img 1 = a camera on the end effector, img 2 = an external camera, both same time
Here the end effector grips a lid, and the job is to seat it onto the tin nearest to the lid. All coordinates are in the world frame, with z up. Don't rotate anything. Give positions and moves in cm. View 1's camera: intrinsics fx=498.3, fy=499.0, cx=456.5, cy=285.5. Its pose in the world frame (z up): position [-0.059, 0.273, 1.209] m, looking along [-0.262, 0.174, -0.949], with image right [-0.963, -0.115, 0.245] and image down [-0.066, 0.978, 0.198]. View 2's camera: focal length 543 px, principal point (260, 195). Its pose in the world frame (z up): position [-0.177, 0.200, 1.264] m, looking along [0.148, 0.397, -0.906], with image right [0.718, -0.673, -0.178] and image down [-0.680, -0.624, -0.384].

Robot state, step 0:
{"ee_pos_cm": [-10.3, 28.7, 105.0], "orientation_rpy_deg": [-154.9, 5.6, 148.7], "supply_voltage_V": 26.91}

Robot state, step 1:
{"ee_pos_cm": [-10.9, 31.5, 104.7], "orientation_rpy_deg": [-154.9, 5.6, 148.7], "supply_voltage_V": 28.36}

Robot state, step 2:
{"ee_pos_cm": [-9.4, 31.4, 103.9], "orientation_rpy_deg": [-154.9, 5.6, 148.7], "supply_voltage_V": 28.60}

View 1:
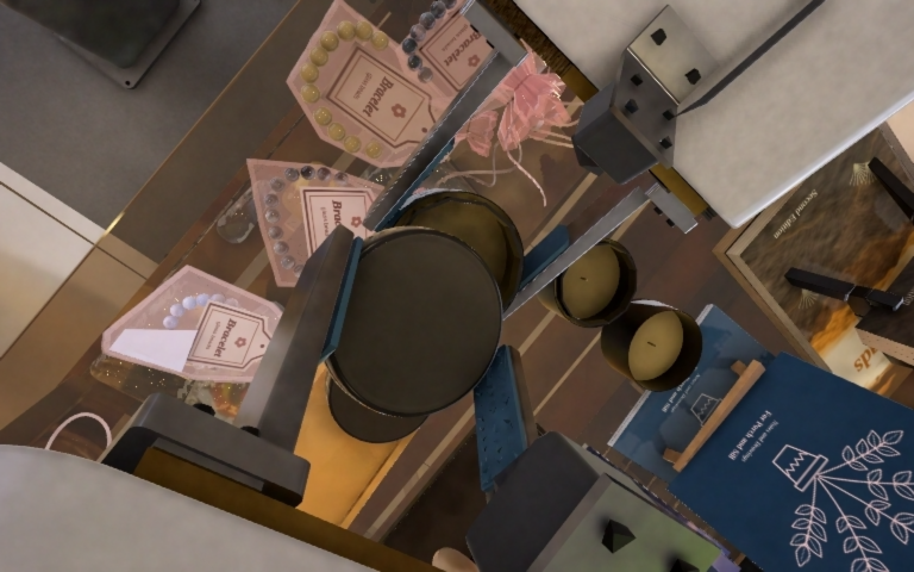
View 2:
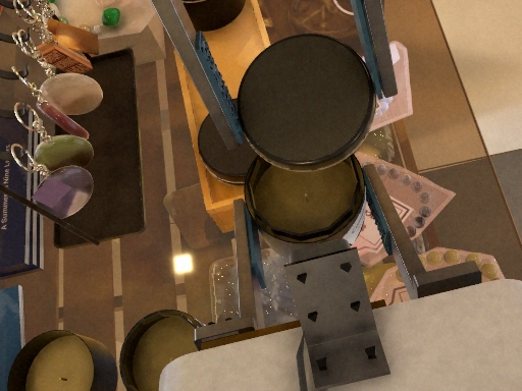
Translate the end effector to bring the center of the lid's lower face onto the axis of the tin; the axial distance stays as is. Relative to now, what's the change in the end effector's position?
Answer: [-2.4, -1.6, 0.0]
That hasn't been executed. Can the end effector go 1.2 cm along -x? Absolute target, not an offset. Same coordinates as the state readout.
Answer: [-10.6, 31.4, 103.9]
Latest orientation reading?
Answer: [-154.9, 5.6, 148.7]
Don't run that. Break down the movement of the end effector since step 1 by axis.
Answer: [1.5, -0.1, -0.8]
